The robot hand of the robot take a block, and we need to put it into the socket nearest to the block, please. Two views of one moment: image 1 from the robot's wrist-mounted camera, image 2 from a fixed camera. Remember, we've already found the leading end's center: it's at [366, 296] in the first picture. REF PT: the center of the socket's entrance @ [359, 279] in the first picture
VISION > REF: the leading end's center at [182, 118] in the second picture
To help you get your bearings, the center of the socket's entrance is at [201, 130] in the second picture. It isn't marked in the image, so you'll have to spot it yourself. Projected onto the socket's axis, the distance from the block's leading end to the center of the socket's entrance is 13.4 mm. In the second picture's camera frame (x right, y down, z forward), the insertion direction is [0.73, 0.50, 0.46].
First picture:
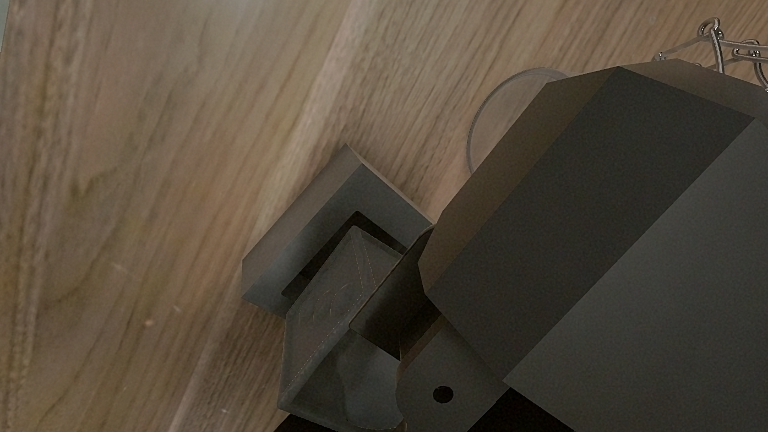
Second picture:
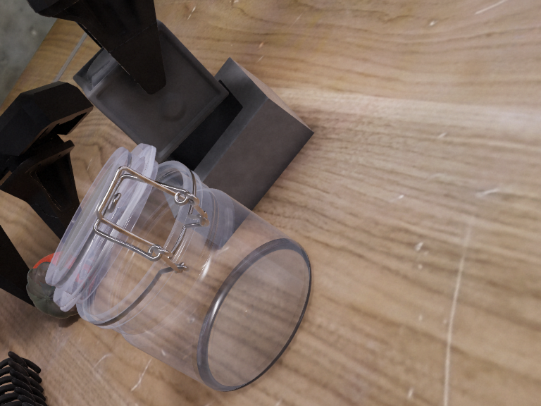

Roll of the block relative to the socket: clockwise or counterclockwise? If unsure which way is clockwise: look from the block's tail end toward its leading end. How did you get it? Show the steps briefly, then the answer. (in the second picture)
Across its leading end, its midline runs from [148, 153] to [216, 84]
Matched to the socket, that would run from [147, 151] to [217, 85]
So it's rolled about 6° counterclockwise
=> counterclockwise

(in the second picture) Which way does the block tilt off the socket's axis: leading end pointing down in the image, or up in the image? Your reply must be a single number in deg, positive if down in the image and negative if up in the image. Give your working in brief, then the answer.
Leading end at [182, 118]
20 mm back along its center line: [158, 94]
If it were straight, that would be at [154, 99]
The difference has a component of 5.8 px up in the image
At about 1.79 px/mm, that's 5.8 / 1.79 = 3.2 mm
Its tail end leans asin(3.2 / 20) = 9° that way, so its leading end points down in the image
=> +9
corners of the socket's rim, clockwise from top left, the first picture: [356, 209], [430, 266], [361, 337], [279, 293]
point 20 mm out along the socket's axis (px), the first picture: [369, 303]
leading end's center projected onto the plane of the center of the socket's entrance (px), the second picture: [200, 131]
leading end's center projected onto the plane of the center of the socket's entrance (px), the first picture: [359, 280]
